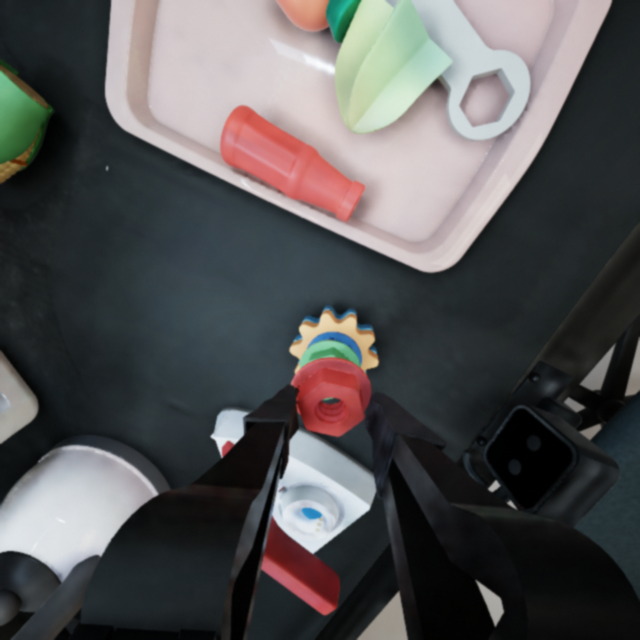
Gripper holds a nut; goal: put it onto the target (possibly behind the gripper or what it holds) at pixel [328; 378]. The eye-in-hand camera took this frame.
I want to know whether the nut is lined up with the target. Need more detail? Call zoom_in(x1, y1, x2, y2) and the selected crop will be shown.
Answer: zoom_in(250, 290, 410, 450)
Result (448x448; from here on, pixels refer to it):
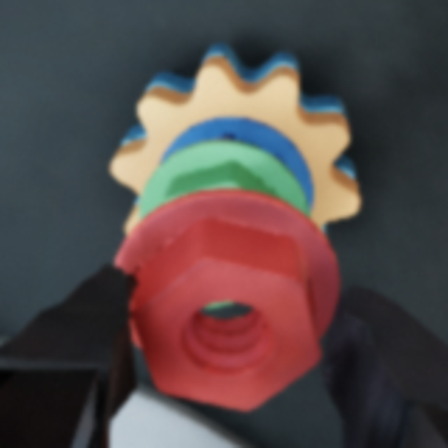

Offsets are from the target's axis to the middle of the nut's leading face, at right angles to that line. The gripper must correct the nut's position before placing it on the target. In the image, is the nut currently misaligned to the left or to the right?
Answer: To the right

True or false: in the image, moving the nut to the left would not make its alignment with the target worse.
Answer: True

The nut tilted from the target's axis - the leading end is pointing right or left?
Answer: Left

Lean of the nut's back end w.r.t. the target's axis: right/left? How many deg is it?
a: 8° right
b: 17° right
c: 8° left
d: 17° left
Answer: a

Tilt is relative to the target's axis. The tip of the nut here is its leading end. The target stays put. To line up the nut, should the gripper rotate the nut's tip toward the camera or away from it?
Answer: Rotate the tip 6° away from the camera.

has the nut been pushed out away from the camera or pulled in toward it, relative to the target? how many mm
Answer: pulled in toward the camera, 8 mm

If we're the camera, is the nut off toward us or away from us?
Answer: toward us
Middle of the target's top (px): (218, 248)
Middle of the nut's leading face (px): (225, 283)
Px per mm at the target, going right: 5.4
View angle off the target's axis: 28°
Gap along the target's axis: 26 mm
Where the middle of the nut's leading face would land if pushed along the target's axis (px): (238, 211)
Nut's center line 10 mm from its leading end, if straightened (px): (219, 319)
